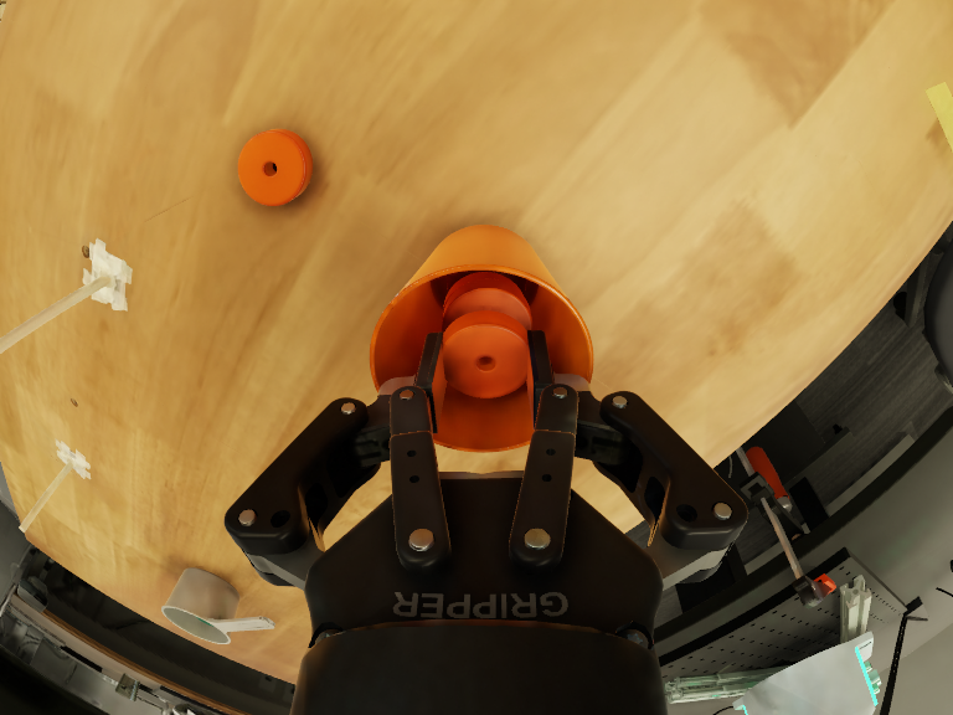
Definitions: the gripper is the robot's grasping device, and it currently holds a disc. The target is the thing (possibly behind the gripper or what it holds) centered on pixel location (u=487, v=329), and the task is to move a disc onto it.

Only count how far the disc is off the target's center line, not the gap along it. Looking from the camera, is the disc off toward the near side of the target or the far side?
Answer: Far side
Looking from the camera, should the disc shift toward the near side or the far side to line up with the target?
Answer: Near side
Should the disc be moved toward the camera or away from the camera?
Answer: toward the camera
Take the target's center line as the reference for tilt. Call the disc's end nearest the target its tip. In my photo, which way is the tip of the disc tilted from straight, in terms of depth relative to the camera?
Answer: Toward the camera
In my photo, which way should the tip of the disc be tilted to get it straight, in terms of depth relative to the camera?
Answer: Away from the camera
